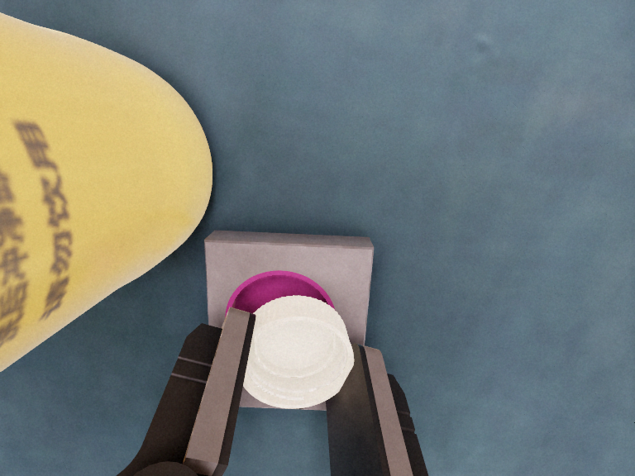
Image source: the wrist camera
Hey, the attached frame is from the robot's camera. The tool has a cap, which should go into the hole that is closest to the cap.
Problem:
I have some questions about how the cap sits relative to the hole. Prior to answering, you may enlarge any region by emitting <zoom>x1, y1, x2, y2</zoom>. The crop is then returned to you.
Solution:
<zoom>120, 216, 380, 476</zoom>
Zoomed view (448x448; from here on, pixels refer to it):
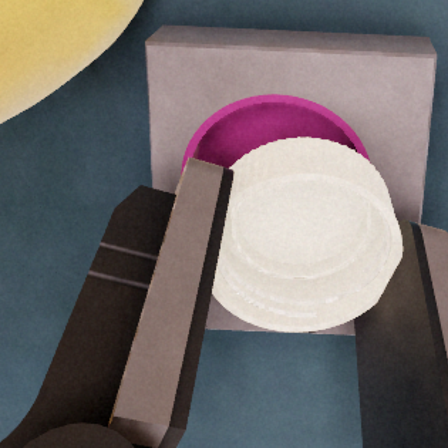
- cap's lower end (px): (301, 210)
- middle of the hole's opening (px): (277, 183)
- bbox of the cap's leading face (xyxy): [211, 134, 389, 278]
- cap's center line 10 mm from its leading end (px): (302, 254)
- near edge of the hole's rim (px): (289, 103)
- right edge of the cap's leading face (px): (387, 217)
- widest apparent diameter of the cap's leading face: 178 px
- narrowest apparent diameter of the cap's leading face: 144 px
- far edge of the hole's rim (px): (265, 257)
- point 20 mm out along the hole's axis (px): (262, 256)
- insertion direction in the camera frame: [0.01, -0.29, 0.96]
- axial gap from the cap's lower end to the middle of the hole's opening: 7 mm
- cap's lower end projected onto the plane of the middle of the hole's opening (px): (304, 186)
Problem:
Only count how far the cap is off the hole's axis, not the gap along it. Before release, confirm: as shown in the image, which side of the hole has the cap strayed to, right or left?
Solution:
Right
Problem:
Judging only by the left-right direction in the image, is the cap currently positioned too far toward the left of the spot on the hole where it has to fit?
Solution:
No
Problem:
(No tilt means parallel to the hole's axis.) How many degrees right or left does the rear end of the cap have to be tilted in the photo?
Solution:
6.0° left.
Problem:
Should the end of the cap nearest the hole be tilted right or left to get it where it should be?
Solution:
right
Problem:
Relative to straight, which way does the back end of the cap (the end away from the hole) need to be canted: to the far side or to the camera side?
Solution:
Camera side
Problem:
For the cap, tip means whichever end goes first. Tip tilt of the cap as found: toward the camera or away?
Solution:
As found, the tip is tilted 5.2° toward the camera.
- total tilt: 8.0 degrees
